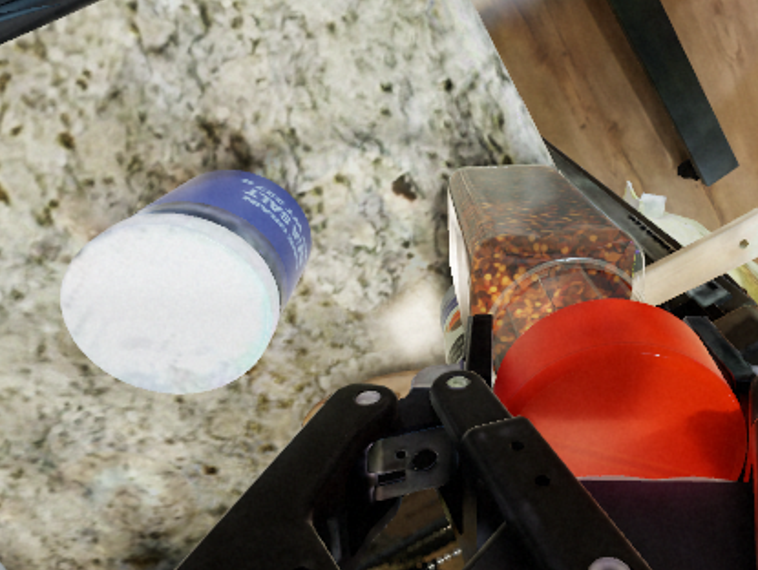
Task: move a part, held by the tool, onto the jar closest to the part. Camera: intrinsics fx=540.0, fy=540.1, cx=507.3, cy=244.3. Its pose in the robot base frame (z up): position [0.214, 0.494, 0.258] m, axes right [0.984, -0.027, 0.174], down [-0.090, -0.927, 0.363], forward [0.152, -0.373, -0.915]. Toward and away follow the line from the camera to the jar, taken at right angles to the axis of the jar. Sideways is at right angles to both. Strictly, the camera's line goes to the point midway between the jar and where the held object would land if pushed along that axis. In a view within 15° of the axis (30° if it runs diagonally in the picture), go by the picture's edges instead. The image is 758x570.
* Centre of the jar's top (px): [588, 377]
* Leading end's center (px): [603, 397]
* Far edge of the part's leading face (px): [642, 475]
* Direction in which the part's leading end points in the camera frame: [0.00, -0.36, 0.93]
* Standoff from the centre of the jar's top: 12.3 mm
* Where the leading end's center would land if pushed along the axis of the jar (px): [588, 369]
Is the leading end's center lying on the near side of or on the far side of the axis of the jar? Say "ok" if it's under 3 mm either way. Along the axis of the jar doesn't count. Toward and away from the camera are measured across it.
ok
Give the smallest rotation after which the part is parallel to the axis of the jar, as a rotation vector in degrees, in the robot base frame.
[1, 10, 0]
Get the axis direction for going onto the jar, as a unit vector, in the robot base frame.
[0.00, 0.00, -1.00]
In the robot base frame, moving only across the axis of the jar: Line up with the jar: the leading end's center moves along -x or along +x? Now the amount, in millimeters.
0.1 mm +x
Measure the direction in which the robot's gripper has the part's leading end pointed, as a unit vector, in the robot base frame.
[0.17, -0.02, -0.98]
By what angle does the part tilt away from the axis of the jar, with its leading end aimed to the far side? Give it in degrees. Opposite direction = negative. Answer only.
5.1
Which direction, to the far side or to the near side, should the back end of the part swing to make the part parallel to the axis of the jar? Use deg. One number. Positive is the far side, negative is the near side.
5.1
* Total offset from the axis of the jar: 2.5 mm
